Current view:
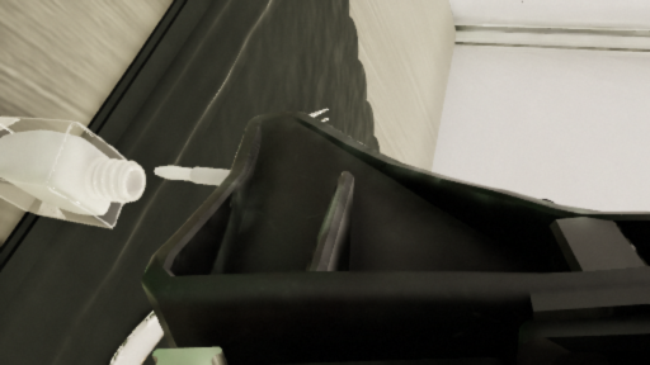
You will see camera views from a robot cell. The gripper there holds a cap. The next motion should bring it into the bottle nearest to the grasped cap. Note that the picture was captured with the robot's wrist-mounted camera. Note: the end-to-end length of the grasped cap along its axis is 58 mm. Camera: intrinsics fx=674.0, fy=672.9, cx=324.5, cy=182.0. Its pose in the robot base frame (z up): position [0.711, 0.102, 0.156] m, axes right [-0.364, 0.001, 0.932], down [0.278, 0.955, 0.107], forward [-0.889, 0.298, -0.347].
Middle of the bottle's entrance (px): [135, 182]
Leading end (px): [156, 171]
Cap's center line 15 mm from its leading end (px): [204, 175]
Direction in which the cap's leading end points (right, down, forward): [-0.93, -0.09, 0.35]
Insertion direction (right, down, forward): [-0.93, -0.11, 0.35]
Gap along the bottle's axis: 5 mm
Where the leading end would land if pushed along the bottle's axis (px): [140, 169]
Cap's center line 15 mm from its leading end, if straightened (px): [204, 176]

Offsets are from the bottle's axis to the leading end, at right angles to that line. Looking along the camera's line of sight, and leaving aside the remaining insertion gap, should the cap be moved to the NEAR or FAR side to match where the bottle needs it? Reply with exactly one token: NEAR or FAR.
NEAR

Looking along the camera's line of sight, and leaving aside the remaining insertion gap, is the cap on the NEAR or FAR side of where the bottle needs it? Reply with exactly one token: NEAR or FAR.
FAR

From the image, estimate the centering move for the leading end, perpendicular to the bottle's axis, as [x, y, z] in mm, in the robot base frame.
[3.1, 3.1, 0.0]

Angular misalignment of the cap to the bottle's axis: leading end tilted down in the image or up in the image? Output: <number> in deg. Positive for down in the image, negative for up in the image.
1.0

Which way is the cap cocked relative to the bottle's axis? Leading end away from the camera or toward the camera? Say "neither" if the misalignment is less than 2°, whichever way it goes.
neither

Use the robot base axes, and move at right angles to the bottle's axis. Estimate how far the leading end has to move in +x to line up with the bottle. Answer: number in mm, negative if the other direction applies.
3

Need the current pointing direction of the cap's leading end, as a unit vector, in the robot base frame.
[0.00, 0.02, -1.00]
